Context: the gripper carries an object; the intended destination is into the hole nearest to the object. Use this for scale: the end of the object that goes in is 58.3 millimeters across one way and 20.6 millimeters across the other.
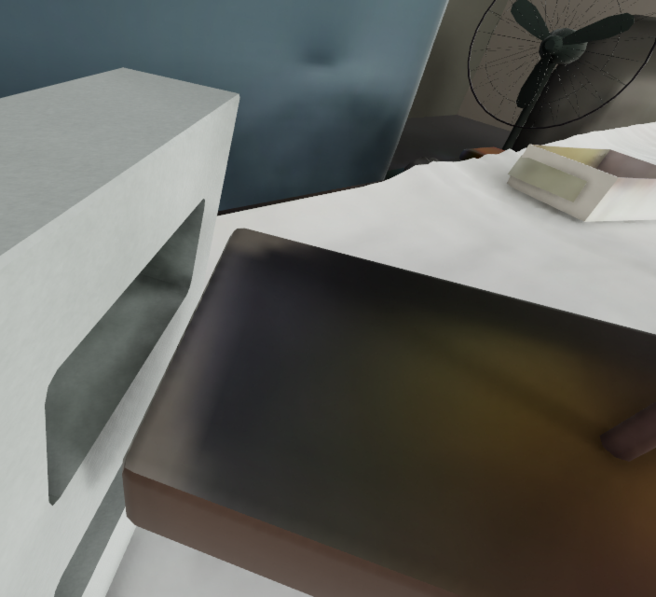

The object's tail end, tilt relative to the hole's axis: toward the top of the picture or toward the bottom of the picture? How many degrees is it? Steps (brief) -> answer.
Leading end at (185, 351)
50 mm back along its center line: (467, 440)
If it were straight, that would be at (464, 443)
The difference has a component of 3.5 px toward the top of the picture
At about 6.02 px/mm, that's 3.5 / 6.02 = 0.6 mm
Its tail end leans asin(0.6 / 50) = 1° that way, so its leading end points toward the bottom of the picture
So: Up, 1°

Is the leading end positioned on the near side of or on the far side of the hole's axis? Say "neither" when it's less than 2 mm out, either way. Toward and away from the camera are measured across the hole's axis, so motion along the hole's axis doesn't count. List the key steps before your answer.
Leading end at (185, 351), hole at (145, 318)
Gap along the axis ≈ 7.6 mm
Pushed straight in, it lands at (148, 338)
Its miss has a component of 8.8 px to the far side
Scale that way ≈ 1.33 px/mm
Offset = 8.8 / 1.33 = 6.6 mm
So: Far side

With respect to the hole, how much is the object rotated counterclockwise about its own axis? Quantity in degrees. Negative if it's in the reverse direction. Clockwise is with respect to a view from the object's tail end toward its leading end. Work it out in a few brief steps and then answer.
Across its leading end, its midline runs from (118, 497) to (228, 258)
Matched to the hole, that would run from (118, 475) to (224, 278)
So it's rolled about 12° counterclockwise
So: 12

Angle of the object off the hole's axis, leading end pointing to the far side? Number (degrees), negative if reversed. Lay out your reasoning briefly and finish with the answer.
Leading end at (185, 351)
50 mm back along its center line: (467, 440)
If it were straight, that would be at (464, 443)
The difference has a component of 2.5 px to the near side
At about 2.79 px/mm, that's 2.5 / 2.79 = 0.9 mm
Its tail end leans asin(0.9 / 50) = 1° that way, so its leading end points to the far side
So: 1
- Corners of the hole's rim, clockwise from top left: (206, 194), (189, 290), (49, 514), (43, 385)
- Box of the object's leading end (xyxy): [115, 223, 233, 521]
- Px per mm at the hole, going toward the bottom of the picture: 5.7
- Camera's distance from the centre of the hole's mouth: 8.3 cm
